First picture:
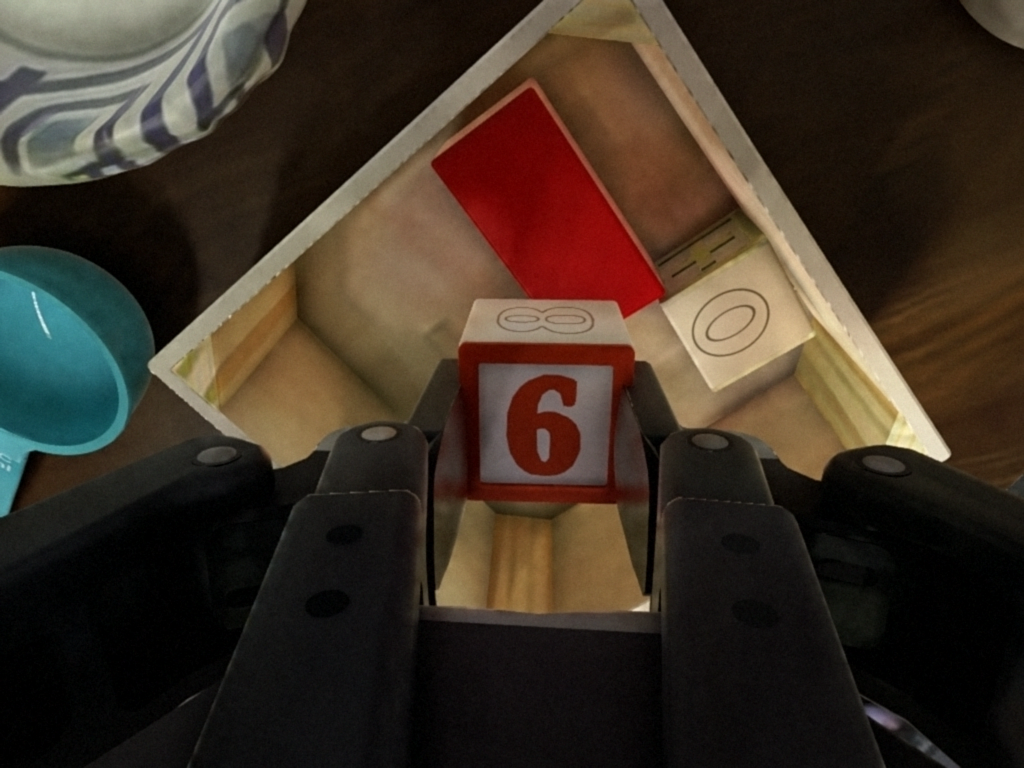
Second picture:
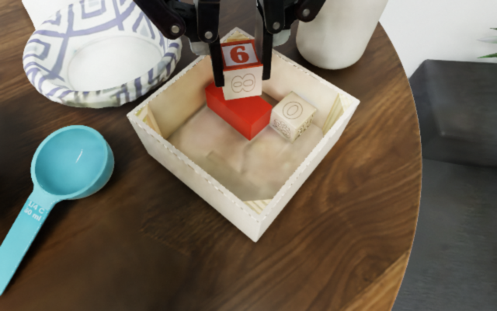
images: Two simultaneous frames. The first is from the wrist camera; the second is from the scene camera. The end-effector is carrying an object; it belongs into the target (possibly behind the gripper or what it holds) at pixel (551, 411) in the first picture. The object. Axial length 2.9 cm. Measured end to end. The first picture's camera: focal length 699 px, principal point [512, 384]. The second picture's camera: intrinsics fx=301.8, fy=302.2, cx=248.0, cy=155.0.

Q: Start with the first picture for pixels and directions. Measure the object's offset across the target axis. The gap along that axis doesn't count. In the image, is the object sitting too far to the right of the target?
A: No

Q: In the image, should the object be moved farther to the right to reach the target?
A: Yes

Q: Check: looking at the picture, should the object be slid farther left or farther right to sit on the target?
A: Farther right

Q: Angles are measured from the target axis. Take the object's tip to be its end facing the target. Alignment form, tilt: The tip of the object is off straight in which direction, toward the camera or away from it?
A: The tip is off straight by 7° away from the camera.

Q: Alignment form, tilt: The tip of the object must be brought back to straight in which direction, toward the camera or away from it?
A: The tip must be brought back 7° toward the camera.

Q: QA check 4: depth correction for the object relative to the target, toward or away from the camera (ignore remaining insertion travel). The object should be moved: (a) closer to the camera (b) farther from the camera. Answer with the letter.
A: b
